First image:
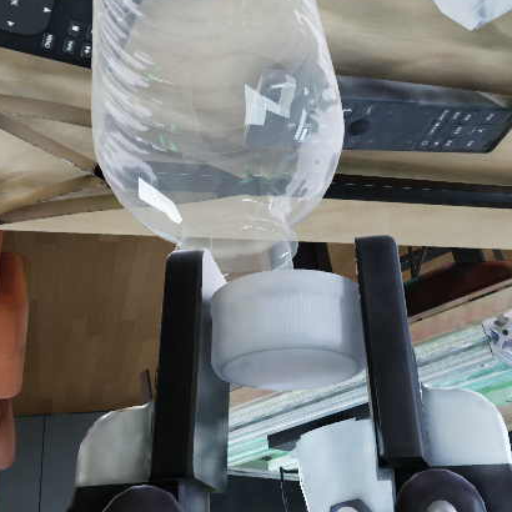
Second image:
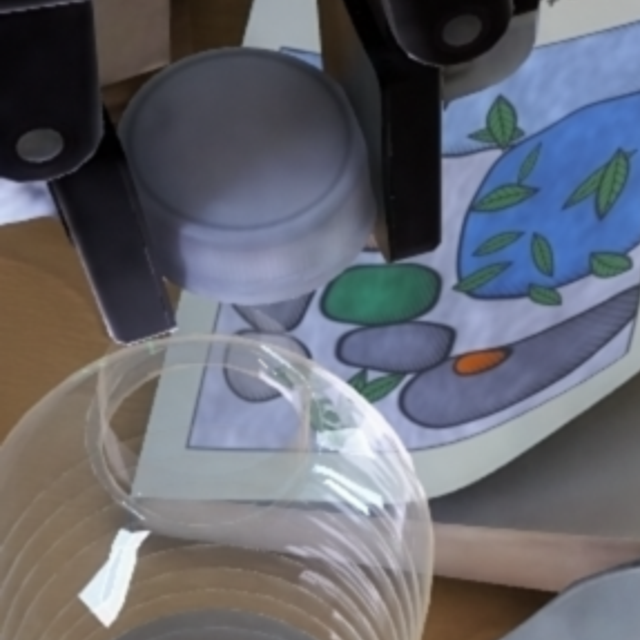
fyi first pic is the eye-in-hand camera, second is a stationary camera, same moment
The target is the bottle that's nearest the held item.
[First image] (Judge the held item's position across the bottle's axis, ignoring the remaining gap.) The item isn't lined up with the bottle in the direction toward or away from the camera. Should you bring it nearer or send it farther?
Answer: Farther
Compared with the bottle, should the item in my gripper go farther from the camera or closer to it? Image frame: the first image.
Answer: It should go farther from the camera.
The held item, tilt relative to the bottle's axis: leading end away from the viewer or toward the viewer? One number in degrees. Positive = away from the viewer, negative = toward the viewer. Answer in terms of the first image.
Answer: -1
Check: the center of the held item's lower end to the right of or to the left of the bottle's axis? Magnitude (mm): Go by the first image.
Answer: Right, 8.9 mm
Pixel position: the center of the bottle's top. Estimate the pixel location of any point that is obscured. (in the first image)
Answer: [237, 257]
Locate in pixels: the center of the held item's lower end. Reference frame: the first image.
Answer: [289, 303]
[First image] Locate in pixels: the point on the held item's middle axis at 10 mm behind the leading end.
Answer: [291, 358]
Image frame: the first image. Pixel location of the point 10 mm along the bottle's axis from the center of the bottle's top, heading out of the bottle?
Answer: [242, 298]
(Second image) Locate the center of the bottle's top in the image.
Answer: [206, 425]
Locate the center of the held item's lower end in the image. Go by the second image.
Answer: [253, 200]
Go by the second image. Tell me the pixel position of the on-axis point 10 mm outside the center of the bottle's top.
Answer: [206, 383]
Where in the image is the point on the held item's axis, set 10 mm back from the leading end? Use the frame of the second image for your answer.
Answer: [244, 149]
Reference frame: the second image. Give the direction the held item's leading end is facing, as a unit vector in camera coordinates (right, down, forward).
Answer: [-0.15, 0.44, 0.89]
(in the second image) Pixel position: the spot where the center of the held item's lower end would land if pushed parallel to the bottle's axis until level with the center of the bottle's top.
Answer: [250, 297]
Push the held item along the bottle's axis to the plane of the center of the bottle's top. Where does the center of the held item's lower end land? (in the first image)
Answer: [273, 209]
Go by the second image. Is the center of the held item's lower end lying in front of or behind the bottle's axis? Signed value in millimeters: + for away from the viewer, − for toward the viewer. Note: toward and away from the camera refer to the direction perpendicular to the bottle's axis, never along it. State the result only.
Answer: 18.5
